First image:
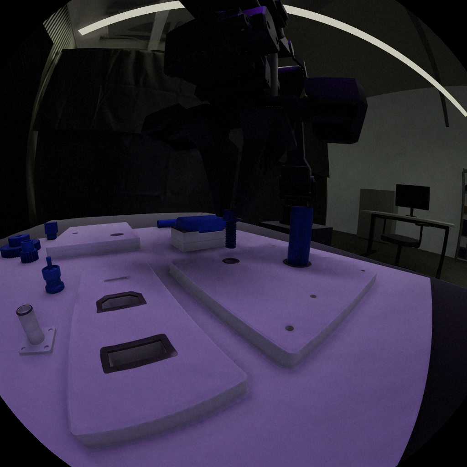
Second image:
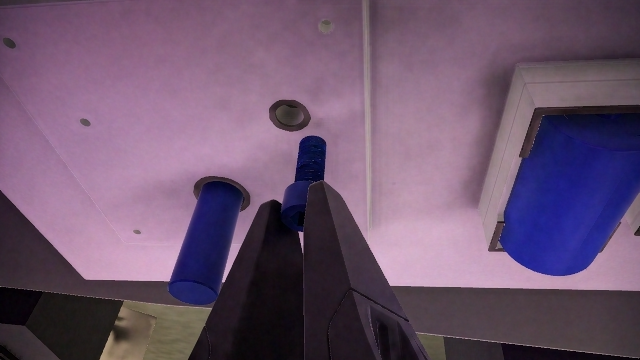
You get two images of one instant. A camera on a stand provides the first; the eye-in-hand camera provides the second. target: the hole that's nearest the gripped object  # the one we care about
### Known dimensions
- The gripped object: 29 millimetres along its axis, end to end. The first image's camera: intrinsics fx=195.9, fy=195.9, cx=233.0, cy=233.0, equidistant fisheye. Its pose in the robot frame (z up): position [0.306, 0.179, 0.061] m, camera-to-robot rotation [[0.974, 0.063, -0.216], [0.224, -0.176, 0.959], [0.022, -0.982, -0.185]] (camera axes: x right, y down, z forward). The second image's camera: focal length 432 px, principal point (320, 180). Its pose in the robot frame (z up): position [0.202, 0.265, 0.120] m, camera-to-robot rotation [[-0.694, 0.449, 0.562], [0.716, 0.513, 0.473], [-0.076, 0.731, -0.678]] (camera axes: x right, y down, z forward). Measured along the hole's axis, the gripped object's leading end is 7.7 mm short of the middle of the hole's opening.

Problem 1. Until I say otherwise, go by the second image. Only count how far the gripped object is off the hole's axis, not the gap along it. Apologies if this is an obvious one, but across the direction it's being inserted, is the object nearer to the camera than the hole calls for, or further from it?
further
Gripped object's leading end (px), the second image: (313, 144)
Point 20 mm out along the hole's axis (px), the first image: (231, 233)
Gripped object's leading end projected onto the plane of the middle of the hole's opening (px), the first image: (230, 257)
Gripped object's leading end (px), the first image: (230, 247)
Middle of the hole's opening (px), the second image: (289, 116)
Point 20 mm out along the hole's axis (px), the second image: (280, 161)
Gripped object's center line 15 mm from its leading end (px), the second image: (308, 181)
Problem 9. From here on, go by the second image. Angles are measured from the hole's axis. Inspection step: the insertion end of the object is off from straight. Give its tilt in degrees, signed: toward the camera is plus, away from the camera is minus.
2°
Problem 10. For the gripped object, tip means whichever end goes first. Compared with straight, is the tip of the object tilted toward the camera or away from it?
The tip is tilted 2° toward the camera.
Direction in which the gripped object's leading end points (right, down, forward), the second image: [0.07, -0.75, 0.66]
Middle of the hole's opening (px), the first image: (230, 260)
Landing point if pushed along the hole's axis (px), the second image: (315, 127)
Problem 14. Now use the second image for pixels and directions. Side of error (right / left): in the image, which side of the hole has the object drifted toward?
Right
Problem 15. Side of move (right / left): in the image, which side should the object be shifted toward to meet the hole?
Left
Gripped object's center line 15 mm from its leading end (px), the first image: (231, 228)
